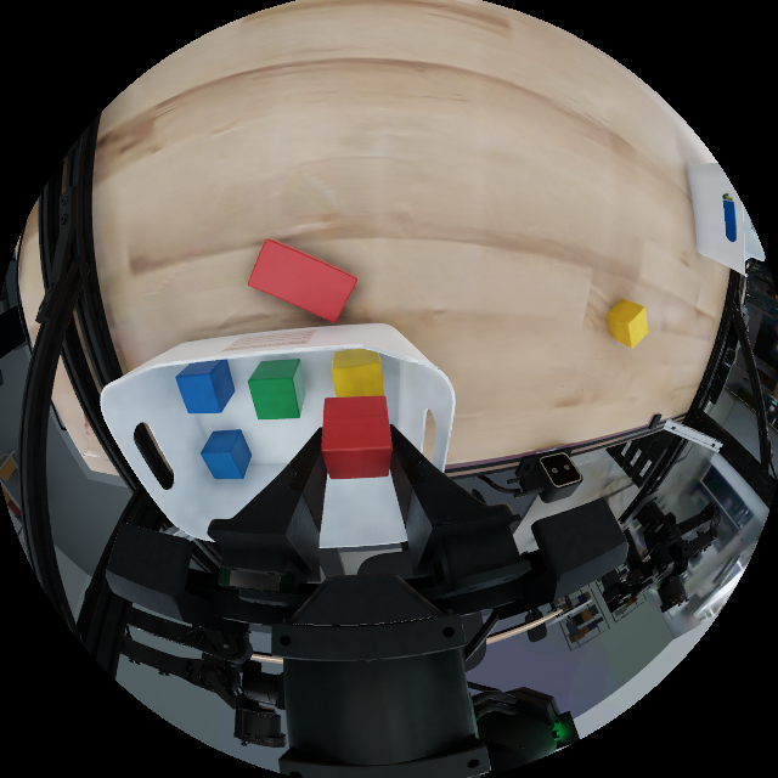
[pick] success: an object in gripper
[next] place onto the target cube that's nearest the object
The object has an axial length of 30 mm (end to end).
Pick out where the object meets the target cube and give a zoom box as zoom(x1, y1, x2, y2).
zoom(290, 340, 440, 490)
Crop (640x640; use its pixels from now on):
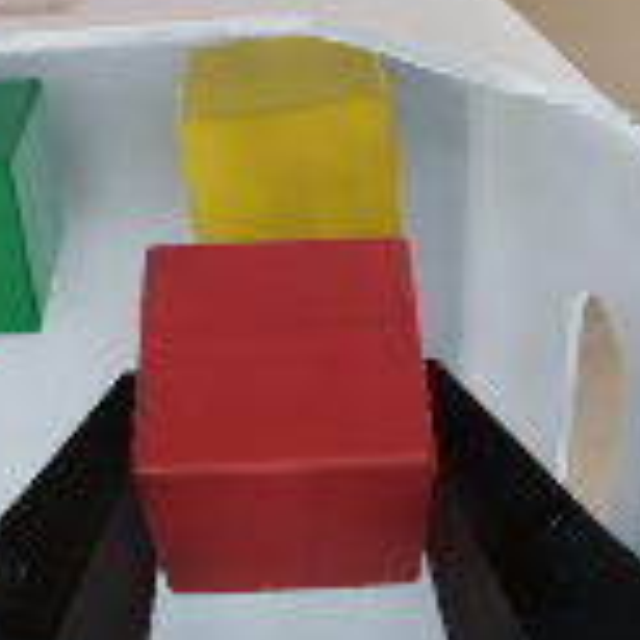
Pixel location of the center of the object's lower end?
(280, 317)
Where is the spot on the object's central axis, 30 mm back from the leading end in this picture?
(289, 537)
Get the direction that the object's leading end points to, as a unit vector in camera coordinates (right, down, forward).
[-0.10, -0.73, 0.67]
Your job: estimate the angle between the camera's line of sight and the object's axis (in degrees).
53°
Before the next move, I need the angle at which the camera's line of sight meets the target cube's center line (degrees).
30°
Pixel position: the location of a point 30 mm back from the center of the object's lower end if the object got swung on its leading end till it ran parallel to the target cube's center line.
(288, 485)
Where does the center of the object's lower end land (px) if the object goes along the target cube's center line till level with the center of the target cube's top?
(276, 206)
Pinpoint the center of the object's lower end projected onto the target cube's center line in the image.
(300, 316)
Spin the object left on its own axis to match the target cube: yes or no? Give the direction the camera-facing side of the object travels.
Yes
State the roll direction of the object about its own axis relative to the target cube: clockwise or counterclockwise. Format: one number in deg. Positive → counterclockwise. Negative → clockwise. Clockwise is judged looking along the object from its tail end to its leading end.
-5
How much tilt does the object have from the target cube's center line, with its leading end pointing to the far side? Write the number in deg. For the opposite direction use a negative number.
-18
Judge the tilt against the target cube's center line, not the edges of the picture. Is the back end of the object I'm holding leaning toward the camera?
No.
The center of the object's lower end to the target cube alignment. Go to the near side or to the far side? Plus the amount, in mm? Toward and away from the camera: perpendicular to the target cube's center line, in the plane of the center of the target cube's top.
Far side, 0.1 mm
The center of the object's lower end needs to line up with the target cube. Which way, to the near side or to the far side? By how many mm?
Far side, 0.1 mm
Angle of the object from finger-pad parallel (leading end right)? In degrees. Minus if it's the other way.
0
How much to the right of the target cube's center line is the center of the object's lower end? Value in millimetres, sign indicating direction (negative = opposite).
-2.4
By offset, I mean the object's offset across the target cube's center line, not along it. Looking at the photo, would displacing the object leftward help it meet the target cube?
No
